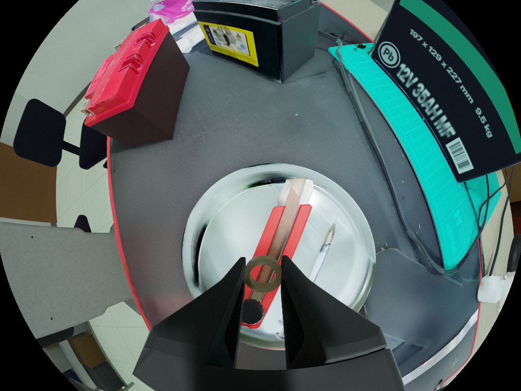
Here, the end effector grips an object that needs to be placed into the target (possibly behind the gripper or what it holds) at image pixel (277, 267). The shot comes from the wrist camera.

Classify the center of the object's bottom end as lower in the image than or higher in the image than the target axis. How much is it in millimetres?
Higher, 1 mm
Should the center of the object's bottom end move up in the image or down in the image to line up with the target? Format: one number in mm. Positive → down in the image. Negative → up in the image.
1
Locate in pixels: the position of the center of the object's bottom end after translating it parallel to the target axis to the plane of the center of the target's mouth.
[265, 266]
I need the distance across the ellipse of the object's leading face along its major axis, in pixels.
37 px
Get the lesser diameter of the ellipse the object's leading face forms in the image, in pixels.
33 px
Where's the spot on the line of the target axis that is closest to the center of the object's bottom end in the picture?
[276, 273]
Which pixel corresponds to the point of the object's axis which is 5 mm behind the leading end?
[263, 275]
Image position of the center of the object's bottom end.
[263, 272]
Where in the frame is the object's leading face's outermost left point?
[244, 271]
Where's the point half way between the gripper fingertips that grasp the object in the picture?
[263, 264]
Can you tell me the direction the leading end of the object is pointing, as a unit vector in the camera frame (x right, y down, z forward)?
[0.05, 0.01, 1.00]
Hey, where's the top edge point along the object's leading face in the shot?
[263, 255]
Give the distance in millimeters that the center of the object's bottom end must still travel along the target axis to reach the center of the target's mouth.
Unclear from nearly end-on: probably 7 to 22 mm. A look from the side would settle it.
